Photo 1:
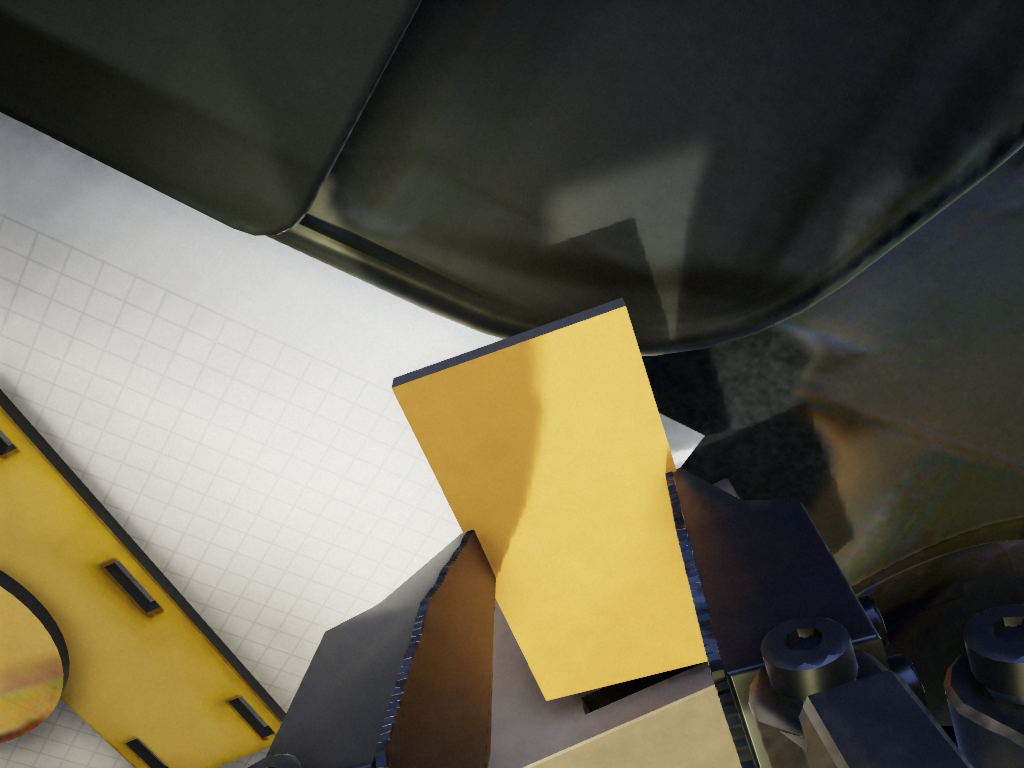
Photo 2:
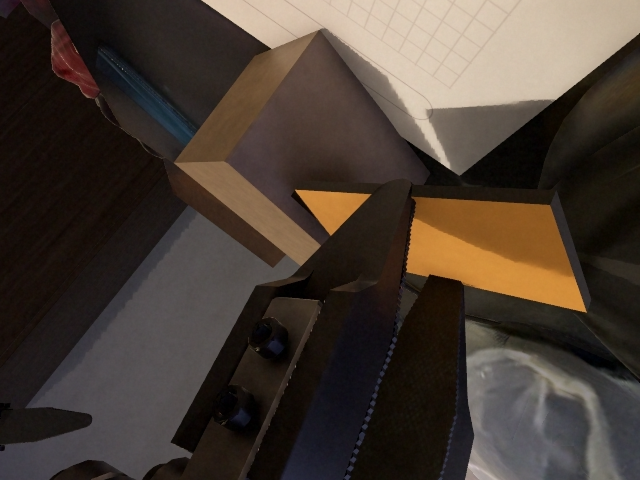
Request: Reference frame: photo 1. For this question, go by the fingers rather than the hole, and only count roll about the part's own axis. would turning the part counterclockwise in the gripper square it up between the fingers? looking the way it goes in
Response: no
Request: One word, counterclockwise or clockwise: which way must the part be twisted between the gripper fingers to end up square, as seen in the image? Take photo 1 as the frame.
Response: clockwise
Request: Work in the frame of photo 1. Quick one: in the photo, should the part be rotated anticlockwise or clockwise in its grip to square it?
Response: It should be rotated clockwise in its grip.
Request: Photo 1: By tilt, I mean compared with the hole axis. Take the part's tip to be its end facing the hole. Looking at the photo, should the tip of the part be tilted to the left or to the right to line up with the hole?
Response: To the right.
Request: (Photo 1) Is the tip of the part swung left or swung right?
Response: It's swung left.
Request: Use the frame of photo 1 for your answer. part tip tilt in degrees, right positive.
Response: -7
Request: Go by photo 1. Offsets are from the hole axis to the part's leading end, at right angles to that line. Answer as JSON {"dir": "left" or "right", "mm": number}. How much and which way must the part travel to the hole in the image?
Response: {"dir": "right", "mm": 4.9}
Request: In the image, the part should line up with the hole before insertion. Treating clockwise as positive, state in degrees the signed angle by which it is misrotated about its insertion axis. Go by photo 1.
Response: +4°
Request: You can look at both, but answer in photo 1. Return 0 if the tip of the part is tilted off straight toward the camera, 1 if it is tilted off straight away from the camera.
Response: 0
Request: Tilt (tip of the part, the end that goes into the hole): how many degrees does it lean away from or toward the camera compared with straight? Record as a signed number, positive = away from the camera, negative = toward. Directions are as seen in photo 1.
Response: -3°
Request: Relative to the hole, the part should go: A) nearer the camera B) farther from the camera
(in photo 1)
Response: B
